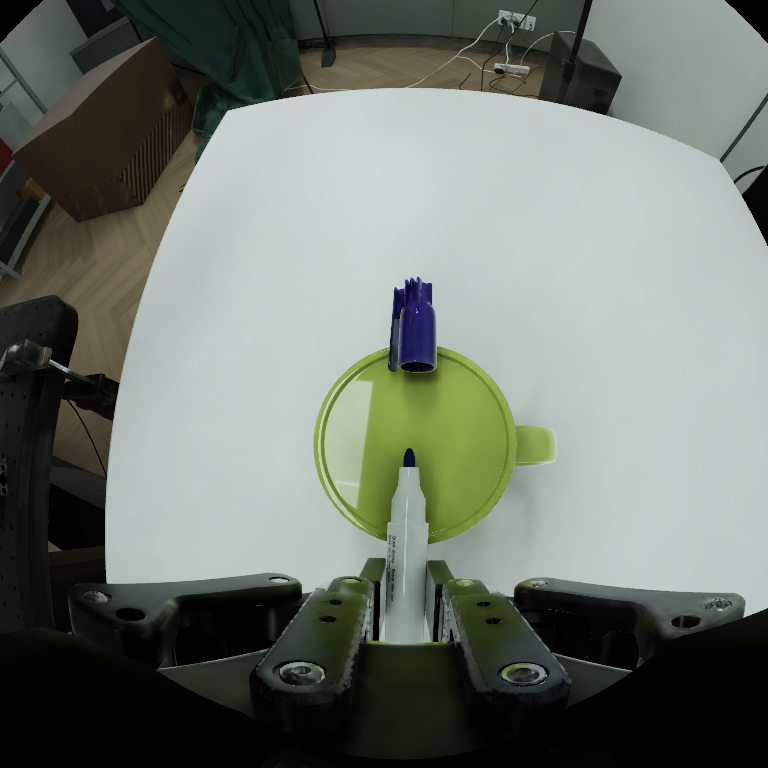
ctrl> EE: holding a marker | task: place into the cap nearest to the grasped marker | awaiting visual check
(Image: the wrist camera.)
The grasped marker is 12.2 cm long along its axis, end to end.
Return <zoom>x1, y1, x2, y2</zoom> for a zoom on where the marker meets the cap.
<zoom>290, 310, 520, 540</zoom>
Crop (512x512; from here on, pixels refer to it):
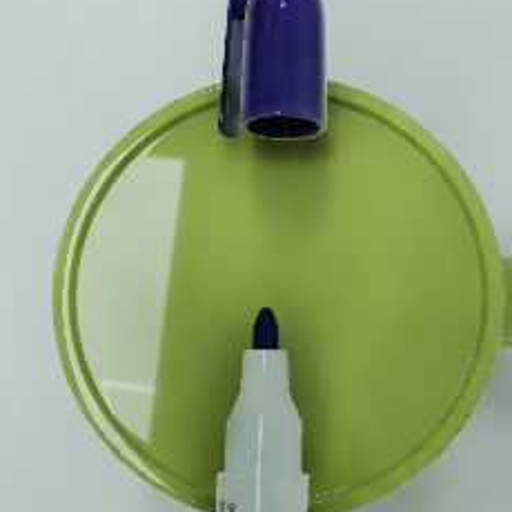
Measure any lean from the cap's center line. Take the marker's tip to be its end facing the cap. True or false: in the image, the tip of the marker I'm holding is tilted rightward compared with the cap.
False
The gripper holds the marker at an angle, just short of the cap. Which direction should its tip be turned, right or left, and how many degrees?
Right, 2 degrees
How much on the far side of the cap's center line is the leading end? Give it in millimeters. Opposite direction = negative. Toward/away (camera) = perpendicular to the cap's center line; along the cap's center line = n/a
-0.2
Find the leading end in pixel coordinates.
x=266, y=306
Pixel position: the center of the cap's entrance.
x=283, y=127
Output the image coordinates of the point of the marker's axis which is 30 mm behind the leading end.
x=262, y=483
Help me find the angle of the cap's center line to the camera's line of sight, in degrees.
72°
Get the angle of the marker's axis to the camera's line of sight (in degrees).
84°
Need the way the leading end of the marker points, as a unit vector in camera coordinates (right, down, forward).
[0.03, -0.96, 0.28]
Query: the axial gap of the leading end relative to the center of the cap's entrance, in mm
31.6 mm
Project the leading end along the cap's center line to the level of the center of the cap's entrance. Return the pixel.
x=273, y=127
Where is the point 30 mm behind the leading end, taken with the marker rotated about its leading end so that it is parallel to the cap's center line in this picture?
x=257, y=483
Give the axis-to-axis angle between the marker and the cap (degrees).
2°
